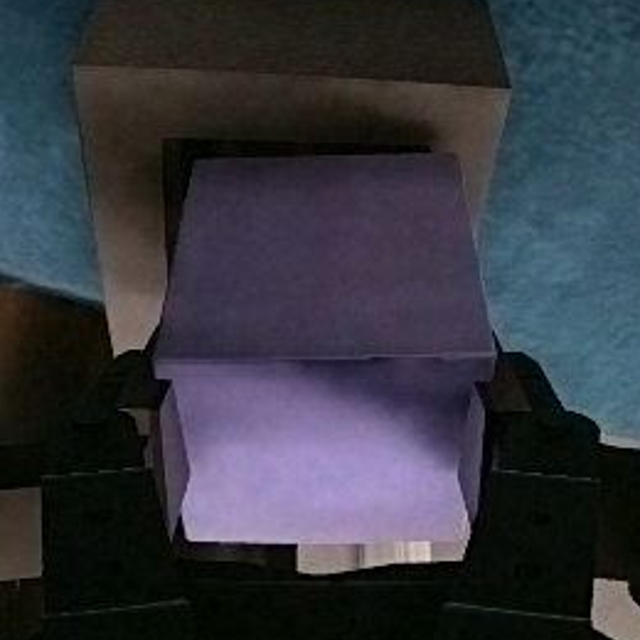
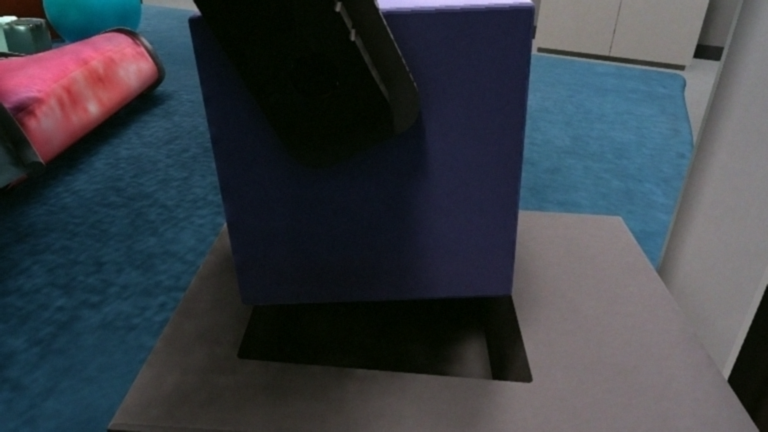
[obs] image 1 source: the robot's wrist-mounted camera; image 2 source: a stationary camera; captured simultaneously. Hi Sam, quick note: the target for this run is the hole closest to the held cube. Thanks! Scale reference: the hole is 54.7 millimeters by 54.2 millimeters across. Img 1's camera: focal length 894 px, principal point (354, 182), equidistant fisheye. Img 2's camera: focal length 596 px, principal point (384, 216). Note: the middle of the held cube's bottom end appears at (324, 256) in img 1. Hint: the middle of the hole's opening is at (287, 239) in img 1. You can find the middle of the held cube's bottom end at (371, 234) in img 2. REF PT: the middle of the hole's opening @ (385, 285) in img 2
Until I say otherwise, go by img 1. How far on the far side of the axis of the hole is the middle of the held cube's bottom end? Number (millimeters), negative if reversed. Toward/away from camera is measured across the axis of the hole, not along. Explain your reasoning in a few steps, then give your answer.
Img 1: leading end at (324, 256), hole at (287, 239)
Img 2: leading end at (371, 234), hole at (385, 285)
Let g be the gap along the axis, d the offset away from img 1's camera, and s the offset to the right in img 1
s ≈ 7.7 mm
In img 1 it looks 3.0 mm out along the axis: 0.7 g + 0.71 d - 0.02 s = 3.0
In img 2 it looks -3.8 mm across the axis (right is positive): 1.0 d - 0.02 s = -3.8
Solving: g = 8.2 mm, d = -3.6 mm
=> -3.6

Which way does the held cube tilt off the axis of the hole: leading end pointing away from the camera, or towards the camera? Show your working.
Leading end at (324, 256)
50 mm back along its center line: (321, 454)
If it were straight, that would be at (323, 468)
The difference has a component of 12.8 px towards the camera
At about 3.09 px/mm, that's 12.8 / 3.09 = 4.1 mm
Its back end leans asin(4.1 / 50) = 5° that way, so its leading end points away from the camera
=> Away

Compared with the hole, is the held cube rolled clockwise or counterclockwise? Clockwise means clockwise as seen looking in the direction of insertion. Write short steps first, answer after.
Across its leading end, its midline runs from (200, 255) to (449, 255)
Matched to the hole, that would run from (199, 248) to (448, 262)
So it's rolled about 4° counterclockwise
=> Counterclockwise
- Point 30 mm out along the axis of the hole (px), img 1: (282, 350)
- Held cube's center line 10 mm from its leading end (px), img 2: (368, 194)
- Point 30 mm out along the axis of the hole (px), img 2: (392, 157)
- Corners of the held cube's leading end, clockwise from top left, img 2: (270, 189), (469, 179), (512, 297), (233, 311)
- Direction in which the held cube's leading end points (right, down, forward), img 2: [0.04, 0.88, 0.48]
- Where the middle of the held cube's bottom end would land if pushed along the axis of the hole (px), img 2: (369, 265)
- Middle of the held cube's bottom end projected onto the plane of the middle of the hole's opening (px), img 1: (324, 228)
